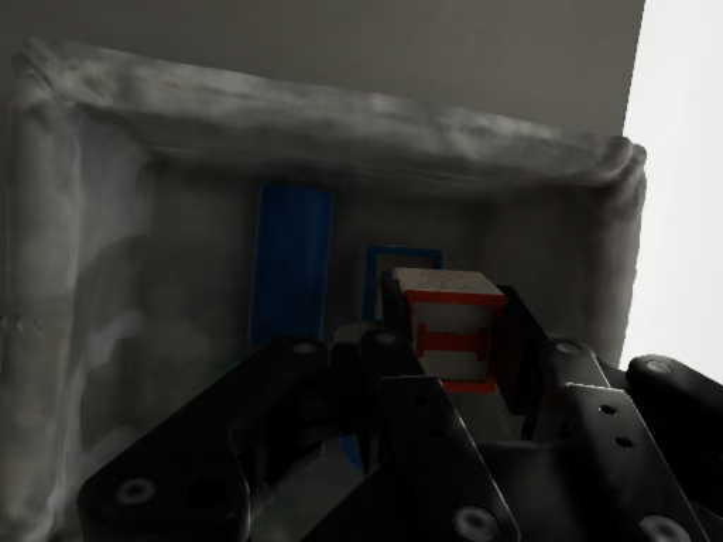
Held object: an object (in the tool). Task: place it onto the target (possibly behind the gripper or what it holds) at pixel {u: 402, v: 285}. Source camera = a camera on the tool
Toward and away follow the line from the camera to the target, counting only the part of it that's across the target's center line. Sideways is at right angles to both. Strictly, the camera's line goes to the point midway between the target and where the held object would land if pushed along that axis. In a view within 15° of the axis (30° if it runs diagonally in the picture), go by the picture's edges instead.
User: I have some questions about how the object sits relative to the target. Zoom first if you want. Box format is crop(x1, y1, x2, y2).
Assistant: crop(310, 190, 520, 400)
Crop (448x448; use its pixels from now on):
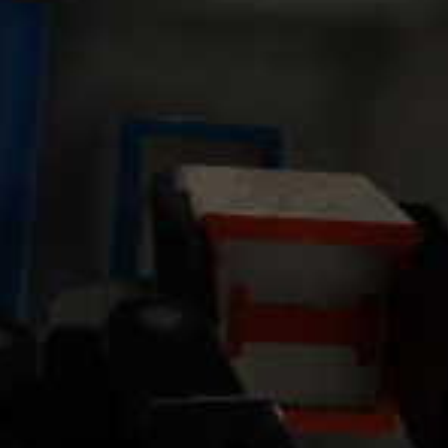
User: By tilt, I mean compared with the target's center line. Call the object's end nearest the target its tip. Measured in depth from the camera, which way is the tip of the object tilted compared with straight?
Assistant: Away from the camera
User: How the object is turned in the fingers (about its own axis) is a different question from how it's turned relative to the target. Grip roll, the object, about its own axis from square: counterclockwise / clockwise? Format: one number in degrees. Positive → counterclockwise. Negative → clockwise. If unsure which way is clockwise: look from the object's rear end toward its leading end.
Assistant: 0
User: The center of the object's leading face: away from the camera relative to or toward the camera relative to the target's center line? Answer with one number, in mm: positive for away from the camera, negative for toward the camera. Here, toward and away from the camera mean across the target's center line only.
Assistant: 6.3
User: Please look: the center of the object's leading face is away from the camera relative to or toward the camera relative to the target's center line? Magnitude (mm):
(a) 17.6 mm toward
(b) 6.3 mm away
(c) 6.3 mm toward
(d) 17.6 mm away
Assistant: b
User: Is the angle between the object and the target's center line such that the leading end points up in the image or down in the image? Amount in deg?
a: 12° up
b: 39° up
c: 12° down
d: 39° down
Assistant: a
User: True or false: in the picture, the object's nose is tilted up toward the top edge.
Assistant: True
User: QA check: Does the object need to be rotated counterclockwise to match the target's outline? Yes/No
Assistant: No
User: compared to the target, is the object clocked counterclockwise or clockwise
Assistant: counterclockwise
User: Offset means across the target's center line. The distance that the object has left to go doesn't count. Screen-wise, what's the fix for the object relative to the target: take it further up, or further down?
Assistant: Take it further up on the screen.
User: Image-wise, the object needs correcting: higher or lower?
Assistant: Higher
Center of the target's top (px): (197, 204)
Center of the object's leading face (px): (262, 262)
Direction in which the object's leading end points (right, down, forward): [-0.03, -0.22, 0.97]
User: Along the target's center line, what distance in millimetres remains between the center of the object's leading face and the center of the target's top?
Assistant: Hard to tell from nearly end-on: roughly 18 to 40 mm. A look from the side would help.
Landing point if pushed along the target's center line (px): (218, 242)
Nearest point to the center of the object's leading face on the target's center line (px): (238, 218)
